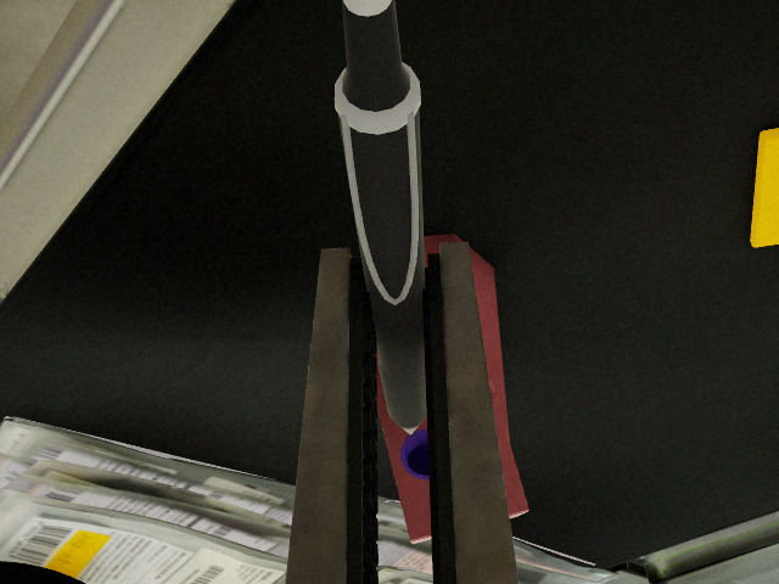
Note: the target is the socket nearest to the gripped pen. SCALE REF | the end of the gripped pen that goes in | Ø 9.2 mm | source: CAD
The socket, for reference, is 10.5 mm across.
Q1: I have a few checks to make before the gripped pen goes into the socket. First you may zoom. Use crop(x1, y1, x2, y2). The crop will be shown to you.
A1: crop(350, 390, 490, 530)
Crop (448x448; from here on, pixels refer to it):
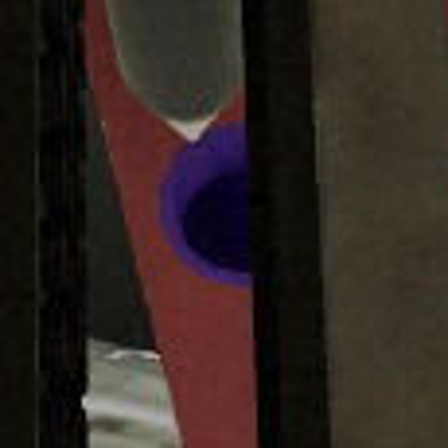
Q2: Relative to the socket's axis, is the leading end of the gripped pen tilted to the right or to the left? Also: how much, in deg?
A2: 0 degrees
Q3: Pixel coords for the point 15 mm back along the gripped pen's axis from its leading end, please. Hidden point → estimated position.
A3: [186, 74]
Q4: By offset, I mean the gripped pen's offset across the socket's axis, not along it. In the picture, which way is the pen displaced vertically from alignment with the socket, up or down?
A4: Up
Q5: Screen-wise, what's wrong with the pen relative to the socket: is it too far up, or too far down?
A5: It's too far up on the screen.
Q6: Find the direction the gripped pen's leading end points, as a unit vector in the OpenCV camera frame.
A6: [0.05, 0.43, 0.90]
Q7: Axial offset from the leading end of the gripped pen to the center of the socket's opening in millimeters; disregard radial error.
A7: Can't tell exactly when looking along the axis: roughly 0 to 20 mm. A side view would settle it.
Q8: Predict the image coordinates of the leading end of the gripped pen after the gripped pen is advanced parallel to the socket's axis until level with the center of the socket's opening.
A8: [194, 149]
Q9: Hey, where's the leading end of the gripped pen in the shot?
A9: [192, 136]
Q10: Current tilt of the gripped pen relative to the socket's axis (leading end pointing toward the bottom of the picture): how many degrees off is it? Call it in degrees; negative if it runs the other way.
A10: 9
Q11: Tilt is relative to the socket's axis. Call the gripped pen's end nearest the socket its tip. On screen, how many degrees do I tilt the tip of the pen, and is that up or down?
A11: 9°, up
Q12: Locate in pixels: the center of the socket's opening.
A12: [240, 203]
